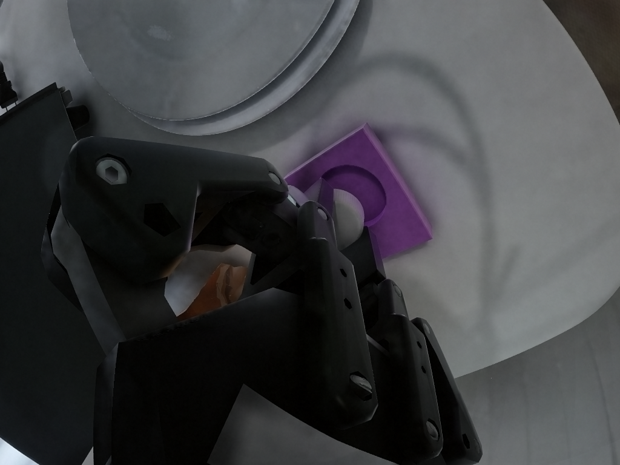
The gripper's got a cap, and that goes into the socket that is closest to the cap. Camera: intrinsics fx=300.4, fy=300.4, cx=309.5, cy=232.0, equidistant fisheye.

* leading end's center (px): (333, 216)
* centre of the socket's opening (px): (350, 198)
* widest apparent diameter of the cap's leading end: 61 px
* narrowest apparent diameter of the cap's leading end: 52 px
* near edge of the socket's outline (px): (364, 168)
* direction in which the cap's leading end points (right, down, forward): [0.11, -0.56, 0.82]
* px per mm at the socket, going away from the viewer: 1.9
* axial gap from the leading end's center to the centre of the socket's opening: 4.8 mm
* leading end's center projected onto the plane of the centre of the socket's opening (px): (336, 211)
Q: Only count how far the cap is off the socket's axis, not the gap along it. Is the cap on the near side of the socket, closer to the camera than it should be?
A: No
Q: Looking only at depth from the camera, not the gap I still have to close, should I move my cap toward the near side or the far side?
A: Toward the near side.
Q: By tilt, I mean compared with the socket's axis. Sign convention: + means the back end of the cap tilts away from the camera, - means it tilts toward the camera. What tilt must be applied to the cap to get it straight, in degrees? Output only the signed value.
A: +5
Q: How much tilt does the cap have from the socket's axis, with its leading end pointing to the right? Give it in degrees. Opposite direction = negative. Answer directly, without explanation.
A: -11
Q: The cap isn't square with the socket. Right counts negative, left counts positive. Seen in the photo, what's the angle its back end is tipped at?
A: -11°
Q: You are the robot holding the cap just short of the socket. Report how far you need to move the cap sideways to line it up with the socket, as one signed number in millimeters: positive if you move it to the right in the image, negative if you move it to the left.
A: +3.5 mm
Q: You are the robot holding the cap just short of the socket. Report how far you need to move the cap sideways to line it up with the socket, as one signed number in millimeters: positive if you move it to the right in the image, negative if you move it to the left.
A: +3.5 mm
